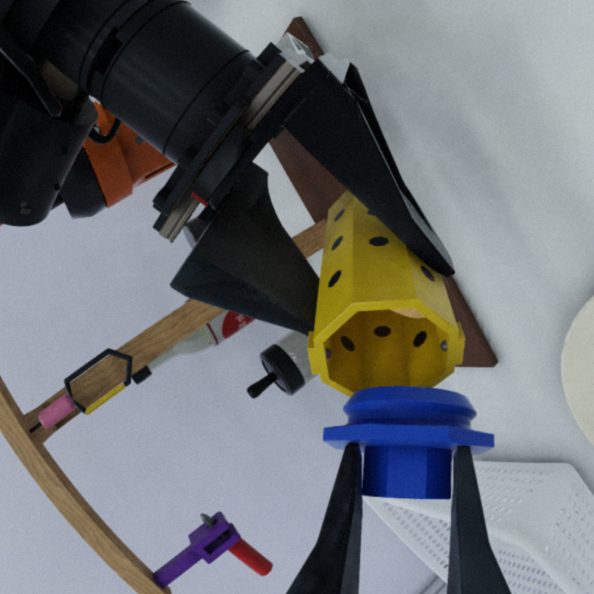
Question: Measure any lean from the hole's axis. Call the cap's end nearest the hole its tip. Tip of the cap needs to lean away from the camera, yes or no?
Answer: Yes
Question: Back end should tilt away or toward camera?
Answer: toward
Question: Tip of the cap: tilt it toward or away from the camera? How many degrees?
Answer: Away, 28°
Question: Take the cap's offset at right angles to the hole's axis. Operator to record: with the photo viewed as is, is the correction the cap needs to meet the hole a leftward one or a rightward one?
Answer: Leftward
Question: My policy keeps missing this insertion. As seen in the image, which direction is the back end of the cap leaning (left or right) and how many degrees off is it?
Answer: Left, 10 degrees
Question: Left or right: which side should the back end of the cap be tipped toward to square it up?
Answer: Right
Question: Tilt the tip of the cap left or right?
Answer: Left
